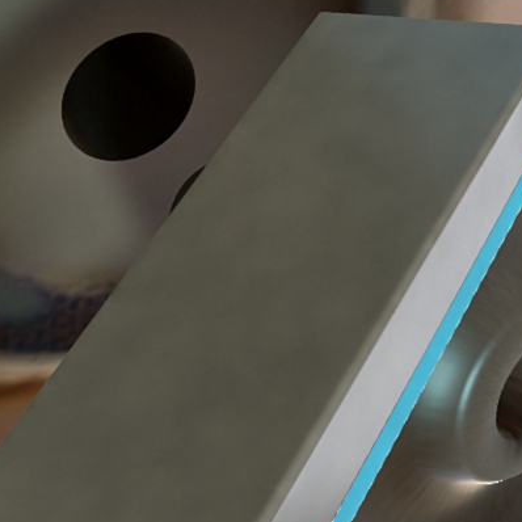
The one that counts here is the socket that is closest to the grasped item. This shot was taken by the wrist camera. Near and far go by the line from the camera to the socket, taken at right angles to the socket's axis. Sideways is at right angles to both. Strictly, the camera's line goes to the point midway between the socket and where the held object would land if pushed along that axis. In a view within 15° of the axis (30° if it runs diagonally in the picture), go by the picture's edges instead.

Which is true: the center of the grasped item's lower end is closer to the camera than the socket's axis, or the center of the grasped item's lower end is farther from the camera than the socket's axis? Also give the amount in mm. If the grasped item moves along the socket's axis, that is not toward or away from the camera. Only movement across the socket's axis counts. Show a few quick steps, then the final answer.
Leading end at [209, 211], socket at [129, 98]
Gap along the axis ≈ 25.6 mm
Pushed straight in, it lands at [132, 117]
Its miss has a component of 16.2 px farther from the camera
Scale that way ≈ 5.4 px/mm
Offset = 16.2 / 5.4 = 3.0 mm
So: farther, 3.0 mm
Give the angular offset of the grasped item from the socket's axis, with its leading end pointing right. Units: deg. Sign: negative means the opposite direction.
-15
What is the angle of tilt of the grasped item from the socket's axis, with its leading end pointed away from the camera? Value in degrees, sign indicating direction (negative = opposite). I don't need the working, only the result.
3
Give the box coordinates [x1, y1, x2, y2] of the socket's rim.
[61, 31, 195, 160]
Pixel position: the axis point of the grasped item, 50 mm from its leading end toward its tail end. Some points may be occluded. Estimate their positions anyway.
[505, 375]
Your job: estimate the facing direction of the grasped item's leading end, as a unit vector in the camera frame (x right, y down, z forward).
[-0.63, -0.35, 0.70]
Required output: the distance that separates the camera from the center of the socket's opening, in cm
16.7 cm
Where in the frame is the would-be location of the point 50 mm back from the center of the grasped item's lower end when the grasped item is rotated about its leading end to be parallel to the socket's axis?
[426, 476]
